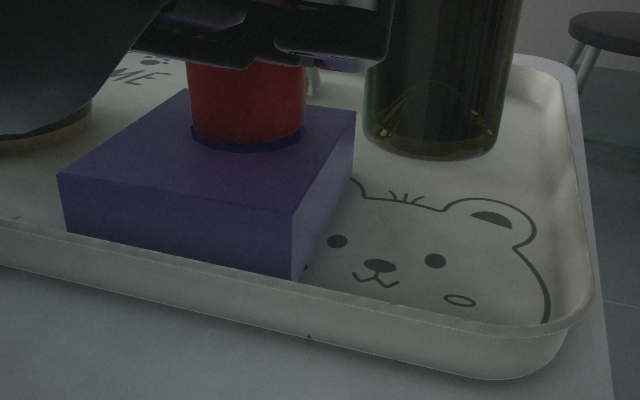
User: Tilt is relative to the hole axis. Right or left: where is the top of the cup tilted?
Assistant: left
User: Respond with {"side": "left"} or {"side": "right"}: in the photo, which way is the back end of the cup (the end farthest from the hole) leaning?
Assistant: {"side": "left"}
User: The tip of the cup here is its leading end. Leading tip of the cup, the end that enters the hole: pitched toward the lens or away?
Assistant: Away
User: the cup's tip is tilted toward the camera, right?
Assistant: no
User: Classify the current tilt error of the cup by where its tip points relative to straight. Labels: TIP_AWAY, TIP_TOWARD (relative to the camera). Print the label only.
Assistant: TIP_AWAY
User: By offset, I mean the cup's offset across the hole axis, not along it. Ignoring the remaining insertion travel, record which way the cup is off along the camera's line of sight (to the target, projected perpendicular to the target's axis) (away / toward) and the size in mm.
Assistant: Away, 2 mm
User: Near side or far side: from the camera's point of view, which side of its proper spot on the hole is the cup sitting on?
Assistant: Far side
